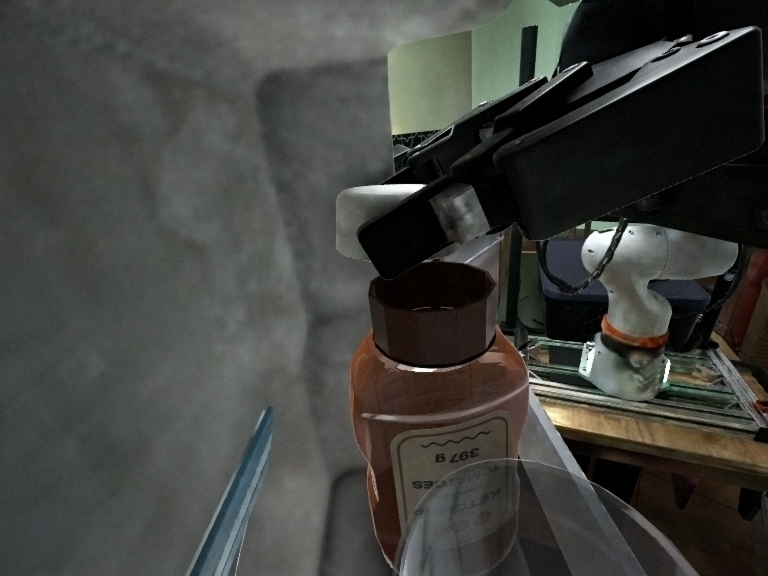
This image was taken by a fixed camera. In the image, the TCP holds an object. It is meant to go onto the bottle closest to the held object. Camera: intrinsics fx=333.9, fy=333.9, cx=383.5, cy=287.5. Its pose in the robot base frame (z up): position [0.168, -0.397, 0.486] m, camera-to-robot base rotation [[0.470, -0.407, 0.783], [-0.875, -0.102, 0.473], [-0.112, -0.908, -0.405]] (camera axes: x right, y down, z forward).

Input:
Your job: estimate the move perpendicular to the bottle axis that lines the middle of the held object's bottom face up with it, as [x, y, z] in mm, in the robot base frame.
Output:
[-18.5, -21.9, 0.0]
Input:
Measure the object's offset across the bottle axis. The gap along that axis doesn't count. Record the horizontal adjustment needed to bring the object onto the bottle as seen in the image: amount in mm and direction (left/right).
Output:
11.8 mm right
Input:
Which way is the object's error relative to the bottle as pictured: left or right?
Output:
Left
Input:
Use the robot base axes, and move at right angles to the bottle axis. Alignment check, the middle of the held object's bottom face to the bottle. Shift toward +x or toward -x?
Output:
-x
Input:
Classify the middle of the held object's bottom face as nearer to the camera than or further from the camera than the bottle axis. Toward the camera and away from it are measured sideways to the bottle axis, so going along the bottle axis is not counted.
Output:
further
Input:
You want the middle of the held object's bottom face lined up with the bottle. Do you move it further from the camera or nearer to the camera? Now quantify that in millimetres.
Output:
nearer, 26.1 mm
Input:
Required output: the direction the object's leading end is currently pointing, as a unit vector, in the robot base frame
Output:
[-0.08, 0.06, -1.00]
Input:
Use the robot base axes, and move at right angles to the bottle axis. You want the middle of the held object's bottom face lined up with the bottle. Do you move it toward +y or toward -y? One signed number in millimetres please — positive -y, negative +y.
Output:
21.9
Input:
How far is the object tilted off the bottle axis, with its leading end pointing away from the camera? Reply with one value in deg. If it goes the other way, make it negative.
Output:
-3
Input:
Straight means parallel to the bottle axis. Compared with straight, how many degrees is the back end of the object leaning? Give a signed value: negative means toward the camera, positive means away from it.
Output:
+3°
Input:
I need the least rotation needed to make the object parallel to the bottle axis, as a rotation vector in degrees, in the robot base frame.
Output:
[-3, -5, 0]
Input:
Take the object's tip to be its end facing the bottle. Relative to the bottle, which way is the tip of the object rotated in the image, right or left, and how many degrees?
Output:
Left, 5 degrees
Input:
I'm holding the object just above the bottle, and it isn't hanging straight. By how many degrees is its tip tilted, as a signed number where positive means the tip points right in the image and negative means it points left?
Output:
-5°
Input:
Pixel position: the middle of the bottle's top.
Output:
(429, 282)
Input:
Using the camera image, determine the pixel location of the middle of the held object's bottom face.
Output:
(397, 245)
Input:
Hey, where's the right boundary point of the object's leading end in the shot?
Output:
(459, 244)
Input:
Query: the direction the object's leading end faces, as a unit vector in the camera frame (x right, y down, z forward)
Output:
[0.02, 0.93, 0.37]
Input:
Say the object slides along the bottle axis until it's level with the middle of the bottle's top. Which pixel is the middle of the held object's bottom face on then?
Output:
(399, 261)
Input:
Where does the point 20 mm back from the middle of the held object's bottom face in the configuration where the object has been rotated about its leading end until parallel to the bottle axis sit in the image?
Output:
(393, 199)
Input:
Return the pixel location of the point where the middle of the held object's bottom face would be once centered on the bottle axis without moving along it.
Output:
(428, 262)
